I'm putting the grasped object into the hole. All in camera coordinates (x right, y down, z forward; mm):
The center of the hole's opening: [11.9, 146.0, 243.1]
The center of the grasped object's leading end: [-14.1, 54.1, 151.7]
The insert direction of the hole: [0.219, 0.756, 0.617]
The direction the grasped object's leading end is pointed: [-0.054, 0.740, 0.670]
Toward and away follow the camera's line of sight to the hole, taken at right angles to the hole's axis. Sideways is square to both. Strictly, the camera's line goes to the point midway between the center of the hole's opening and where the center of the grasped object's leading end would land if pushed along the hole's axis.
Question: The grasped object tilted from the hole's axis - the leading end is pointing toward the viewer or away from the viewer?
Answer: Away

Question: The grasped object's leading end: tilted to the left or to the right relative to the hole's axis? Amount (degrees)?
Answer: Left, 13°

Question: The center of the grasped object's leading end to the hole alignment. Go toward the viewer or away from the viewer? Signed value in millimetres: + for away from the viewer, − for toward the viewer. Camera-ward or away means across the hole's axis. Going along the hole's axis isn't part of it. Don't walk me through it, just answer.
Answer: 12.6
